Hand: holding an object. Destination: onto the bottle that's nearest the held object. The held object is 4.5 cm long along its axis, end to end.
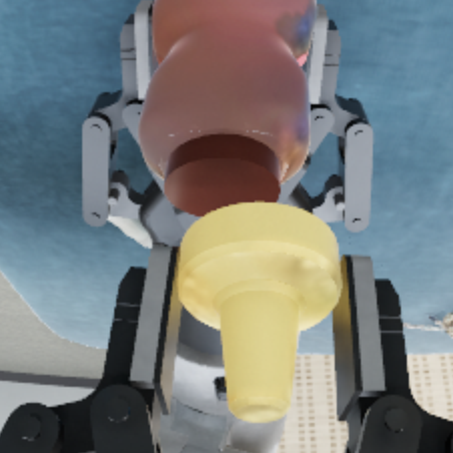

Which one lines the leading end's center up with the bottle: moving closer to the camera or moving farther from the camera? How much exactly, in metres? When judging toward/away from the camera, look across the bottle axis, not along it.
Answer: Farther, 0.0155 m

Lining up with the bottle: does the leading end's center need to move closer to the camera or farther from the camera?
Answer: Farther

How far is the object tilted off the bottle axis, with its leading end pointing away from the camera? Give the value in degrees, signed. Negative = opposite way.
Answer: 10.1

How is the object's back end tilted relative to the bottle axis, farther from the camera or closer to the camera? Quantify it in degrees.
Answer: Closer, 10.1°

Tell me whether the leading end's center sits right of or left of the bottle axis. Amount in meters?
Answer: Right, 0.0111 m

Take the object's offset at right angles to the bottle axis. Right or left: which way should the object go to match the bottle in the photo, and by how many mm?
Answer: Left, 11.1 mm
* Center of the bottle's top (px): (222, 192)
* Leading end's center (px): (259, 253)
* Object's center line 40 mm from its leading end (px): (257, 395)
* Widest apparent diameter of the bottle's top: 116 px
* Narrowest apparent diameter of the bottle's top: 62 px
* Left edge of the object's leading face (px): (180, 250)
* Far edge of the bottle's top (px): (223, 221)
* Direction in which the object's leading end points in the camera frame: [0.00, -0.78, 0.63]
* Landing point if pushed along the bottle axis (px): (260, 164)
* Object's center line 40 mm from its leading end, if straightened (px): (259, 404)
